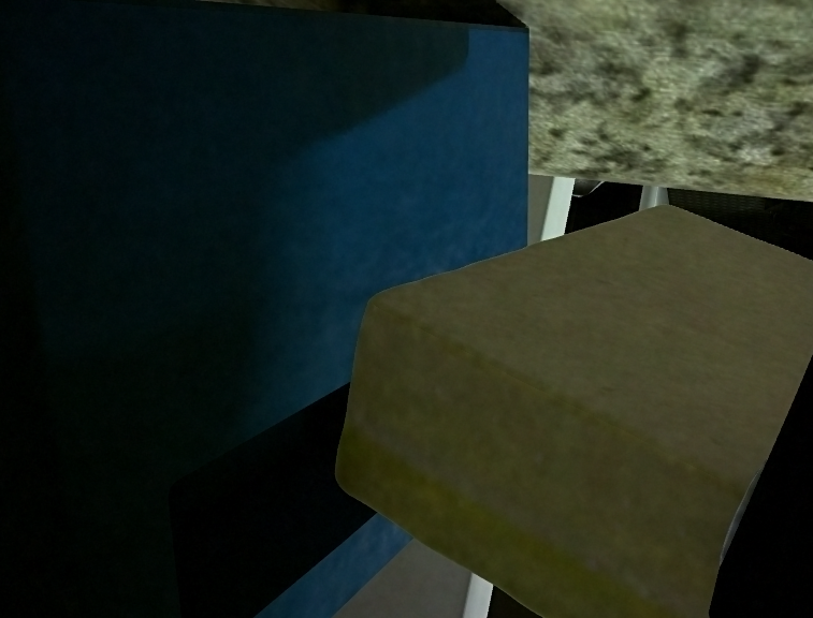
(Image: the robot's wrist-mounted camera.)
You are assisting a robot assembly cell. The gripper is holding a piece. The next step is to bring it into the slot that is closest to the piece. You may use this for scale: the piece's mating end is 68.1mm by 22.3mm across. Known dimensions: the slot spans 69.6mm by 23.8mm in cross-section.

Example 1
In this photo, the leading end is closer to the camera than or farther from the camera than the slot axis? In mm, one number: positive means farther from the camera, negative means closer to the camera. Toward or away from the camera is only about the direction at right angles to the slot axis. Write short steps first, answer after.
Leading end at (524, 313), slot at (350, 460)
Gap along the axis ≈ 28.2 mm
Pushed straight in, it lands at (331, 290)
Its miss has a component of 48.3 px closer to the camera
Scale that way ≈ 3.85 px/mm
Offset = 48.3 / 3.85 = 12.5 mm
Answer: -12.5
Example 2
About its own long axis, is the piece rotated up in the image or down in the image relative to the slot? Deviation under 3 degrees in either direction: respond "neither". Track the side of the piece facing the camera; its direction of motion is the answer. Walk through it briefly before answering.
Across its leading end, its midline runs from (504, 387) to (545, 233)
Matched to the slot, that would run from (503, 387) to (546, 233)
So it's rolled about 1° down in the image
Answer: neither
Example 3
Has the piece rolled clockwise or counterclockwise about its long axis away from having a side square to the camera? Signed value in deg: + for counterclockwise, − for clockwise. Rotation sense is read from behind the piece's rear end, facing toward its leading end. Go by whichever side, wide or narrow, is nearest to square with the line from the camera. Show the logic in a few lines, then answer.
Across its leading end, its midline runs from (504, 387) to (545, 233)
Square to the camera, that would run from (485, 390) to (562, 235)
So it's rolled about 26° counterclockwise
Answer: 26
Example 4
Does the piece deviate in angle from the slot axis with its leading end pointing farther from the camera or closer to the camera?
farther
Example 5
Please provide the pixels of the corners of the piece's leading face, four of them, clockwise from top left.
(355, 291), (658, 198), (619, 325), (320, 486)
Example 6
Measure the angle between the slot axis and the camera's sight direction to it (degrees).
60
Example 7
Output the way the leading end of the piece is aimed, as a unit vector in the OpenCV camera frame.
[-0.83, -0.40, 0.40]
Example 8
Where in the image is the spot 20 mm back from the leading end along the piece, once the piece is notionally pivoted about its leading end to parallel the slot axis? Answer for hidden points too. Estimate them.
(681, 331)
